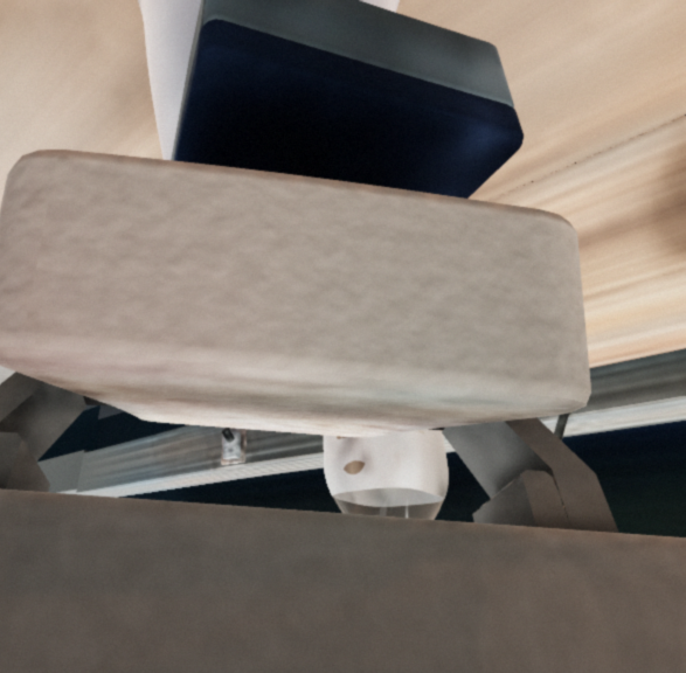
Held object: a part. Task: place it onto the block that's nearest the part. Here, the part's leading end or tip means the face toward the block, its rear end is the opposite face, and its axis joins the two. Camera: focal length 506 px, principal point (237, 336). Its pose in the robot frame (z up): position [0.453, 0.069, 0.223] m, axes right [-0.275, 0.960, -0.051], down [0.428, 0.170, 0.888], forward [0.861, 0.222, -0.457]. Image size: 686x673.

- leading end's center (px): (275, 305)
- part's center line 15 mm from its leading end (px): (271, 370)
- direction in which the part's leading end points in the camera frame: [0.08, -0.97, 0.23]
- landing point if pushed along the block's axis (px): (276, 249)
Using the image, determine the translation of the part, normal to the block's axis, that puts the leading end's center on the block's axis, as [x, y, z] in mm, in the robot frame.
[18.0, 1.3, 0.0]
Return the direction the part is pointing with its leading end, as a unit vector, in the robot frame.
[-0.24, -0.04, -0.97]
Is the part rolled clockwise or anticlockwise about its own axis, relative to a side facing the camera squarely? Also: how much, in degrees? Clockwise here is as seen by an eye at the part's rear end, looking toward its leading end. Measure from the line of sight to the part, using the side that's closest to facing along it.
3° clockwise
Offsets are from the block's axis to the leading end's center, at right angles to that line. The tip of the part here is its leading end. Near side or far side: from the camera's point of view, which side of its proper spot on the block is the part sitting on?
Near side
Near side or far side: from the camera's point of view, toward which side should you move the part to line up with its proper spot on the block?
Far side
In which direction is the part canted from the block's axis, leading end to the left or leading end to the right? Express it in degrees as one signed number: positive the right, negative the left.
2
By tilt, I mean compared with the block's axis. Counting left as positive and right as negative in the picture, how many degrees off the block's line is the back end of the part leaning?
2°
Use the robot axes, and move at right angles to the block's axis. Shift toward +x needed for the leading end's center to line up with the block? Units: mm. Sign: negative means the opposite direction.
18.0
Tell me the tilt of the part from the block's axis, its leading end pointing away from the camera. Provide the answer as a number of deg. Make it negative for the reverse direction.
-14
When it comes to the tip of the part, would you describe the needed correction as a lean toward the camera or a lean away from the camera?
Away
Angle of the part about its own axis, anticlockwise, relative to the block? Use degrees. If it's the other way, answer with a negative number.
14
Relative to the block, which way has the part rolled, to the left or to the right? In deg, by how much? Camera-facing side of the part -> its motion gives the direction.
14° left
